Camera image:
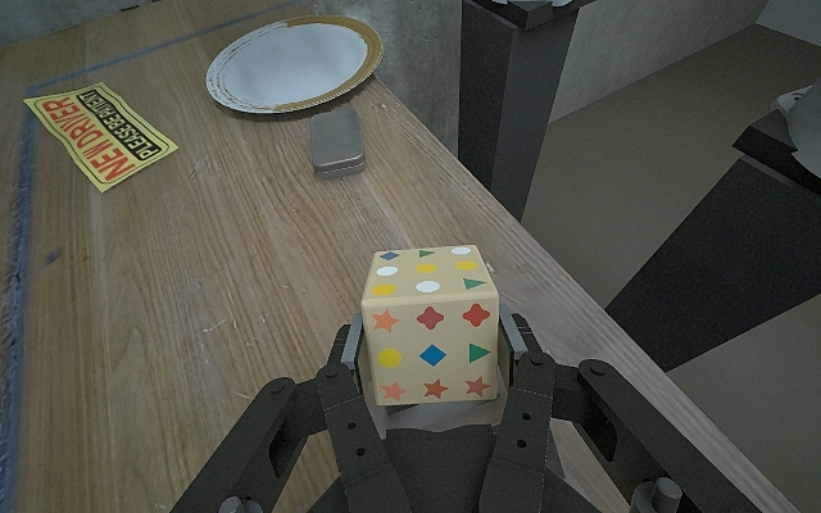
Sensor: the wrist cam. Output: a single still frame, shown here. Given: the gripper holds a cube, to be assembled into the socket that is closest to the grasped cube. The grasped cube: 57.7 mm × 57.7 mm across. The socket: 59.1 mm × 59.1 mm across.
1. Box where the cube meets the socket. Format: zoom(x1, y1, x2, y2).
zoom(310, 210, 600, 500)
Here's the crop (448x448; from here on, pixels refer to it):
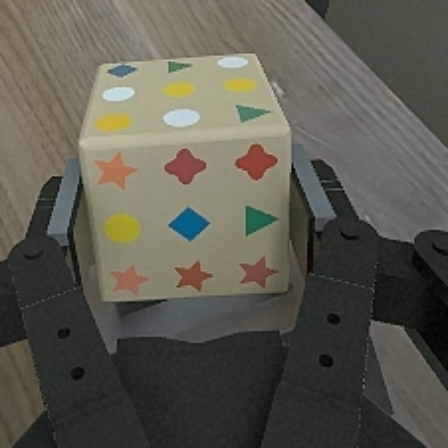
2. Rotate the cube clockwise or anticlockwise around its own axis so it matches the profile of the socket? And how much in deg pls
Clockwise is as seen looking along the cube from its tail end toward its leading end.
Anticlockwise, 11°
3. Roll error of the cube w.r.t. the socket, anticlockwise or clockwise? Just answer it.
Clockwise
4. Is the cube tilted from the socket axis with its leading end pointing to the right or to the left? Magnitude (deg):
Left, 10°
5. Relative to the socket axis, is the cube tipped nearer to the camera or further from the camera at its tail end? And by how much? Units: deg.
Nearer, 22°
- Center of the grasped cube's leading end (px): (189, 238)
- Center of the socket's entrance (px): (189, 284)
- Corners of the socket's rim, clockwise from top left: (107, 280), (244, 232), (297, 289), (112, 357)
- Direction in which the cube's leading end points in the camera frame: [0.08, 0.92, 0.38]
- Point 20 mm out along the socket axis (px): (172, 230)
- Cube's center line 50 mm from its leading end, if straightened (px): (147, 102)
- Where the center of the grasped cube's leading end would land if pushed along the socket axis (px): (203, 281)
